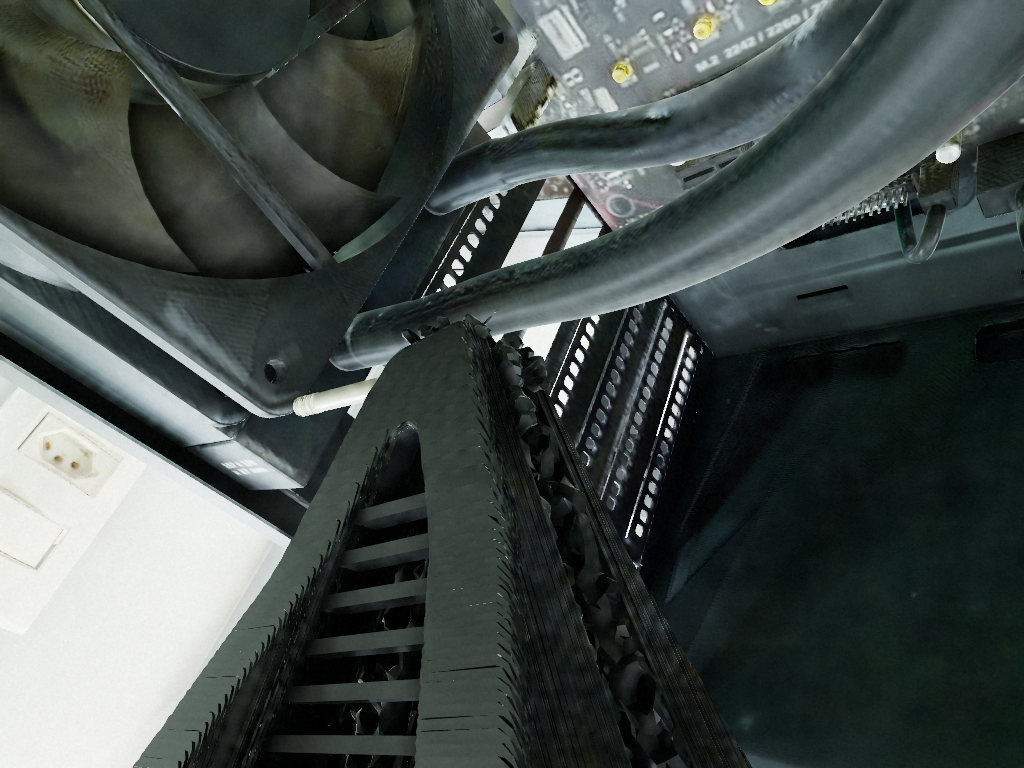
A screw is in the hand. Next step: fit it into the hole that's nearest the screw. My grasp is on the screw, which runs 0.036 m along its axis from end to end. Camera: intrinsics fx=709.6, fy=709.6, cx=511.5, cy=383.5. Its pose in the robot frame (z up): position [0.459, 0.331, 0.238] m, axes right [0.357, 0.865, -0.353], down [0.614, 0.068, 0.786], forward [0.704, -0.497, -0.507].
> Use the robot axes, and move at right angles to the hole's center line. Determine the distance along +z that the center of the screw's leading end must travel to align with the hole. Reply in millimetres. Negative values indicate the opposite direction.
-3
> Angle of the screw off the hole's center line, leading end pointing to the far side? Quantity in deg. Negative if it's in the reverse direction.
-1.0
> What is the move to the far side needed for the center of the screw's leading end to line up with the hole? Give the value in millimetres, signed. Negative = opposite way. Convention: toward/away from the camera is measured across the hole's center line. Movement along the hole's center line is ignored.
-2
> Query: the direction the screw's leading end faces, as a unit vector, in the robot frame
[0.32, -0.95, 0.02]
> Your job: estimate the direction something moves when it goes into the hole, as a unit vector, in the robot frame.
[0.33, -0.95, 0.00]
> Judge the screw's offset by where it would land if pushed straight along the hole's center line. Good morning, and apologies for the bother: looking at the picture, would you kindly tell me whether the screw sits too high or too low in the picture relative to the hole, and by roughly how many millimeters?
Too low, by 7 mm
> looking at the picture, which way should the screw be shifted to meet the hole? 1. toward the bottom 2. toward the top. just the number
2
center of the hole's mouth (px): (276,371)
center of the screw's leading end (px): (300,407)
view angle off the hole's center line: 28.0 degrees
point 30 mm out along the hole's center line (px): (373,340)
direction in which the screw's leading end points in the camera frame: [-0.71, 0.15, 0.69]
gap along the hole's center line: 1 mm
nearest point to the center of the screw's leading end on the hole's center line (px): (280,370)
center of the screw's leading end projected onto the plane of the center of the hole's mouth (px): (296,407)
